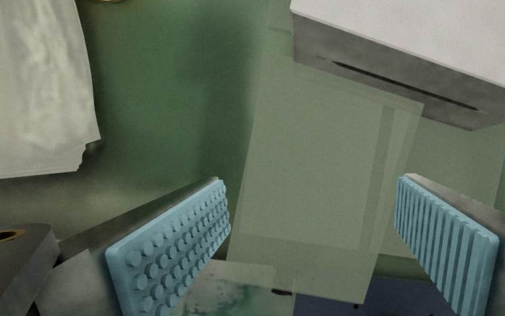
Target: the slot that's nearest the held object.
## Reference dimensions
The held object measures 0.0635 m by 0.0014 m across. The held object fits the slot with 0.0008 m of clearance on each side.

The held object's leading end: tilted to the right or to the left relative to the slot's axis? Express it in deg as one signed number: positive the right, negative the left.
+1

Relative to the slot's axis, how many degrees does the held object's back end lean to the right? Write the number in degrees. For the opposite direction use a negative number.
-1

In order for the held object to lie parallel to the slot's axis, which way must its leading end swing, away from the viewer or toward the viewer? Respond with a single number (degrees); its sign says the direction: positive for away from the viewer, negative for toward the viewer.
+5

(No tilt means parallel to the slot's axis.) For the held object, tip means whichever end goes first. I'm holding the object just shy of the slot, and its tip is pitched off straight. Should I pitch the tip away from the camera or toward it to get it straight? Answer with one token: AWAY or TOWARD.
AWAY

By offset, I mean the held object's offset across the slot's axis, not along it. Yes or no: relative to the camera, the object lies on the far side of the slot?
No

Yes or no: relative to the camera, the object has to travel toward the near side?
No
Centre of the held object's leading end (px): [350, 79]
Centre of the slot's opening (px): [408, 87]
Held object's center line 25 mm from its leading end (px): [333, 144]
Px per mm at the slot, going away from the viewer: 1.1
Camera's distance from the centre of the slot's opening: 12.4 cm
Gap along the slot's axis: 5 mm
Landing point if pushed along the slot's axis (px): [353, 67]
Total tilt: 5 degrees
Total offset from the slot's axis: 24 mm
